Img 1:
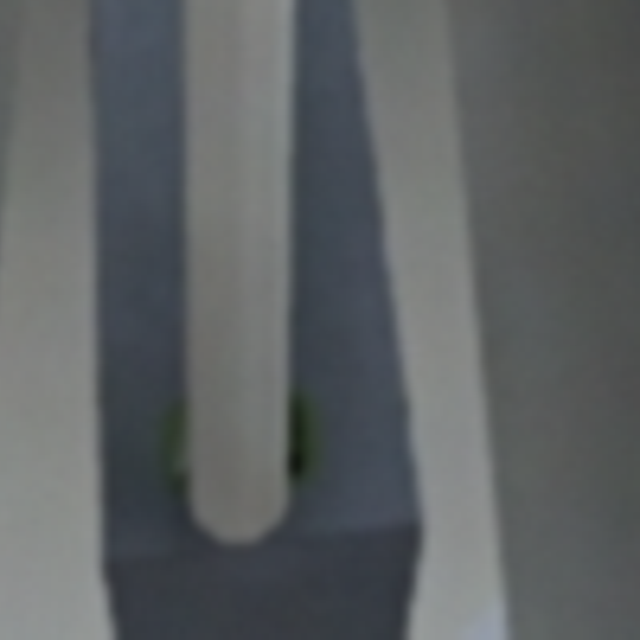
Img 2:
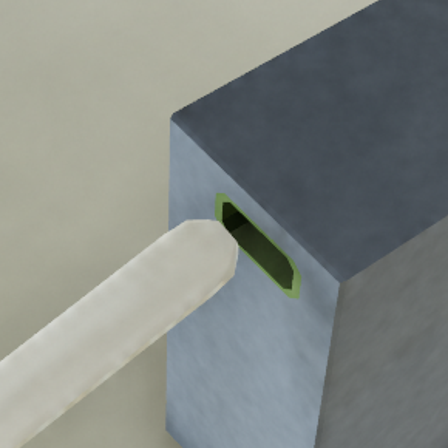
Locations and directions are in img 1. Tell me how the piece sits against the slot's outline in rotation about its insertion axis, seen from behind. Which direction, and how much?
Clockwise, 5 degrees
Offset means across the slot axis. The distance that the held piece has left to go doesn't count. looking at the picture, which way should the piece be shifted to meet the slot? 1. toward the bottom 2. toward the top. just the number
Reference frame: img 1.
2
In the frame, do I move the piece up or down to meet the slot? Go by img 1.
up
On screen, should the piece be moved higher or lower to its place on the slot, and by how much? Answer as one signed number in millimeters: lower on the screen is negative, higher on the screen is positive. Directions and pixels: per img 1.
+5.8 mm
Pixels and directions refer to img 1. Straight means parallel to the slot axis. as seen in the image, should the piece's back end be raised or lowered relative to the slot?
it should be lowered.
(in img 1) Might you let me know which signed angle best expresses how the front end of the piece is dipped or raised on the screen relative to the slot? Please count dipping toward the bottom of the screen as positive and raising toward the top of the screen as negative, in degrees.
+17°
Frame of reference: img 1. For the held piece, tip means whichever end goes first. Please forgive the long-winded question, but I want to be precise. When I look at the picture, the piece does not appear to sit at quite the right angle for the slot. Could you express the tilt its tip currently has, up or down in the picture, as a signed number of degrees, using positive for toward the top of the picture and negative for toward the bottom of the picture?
-17°
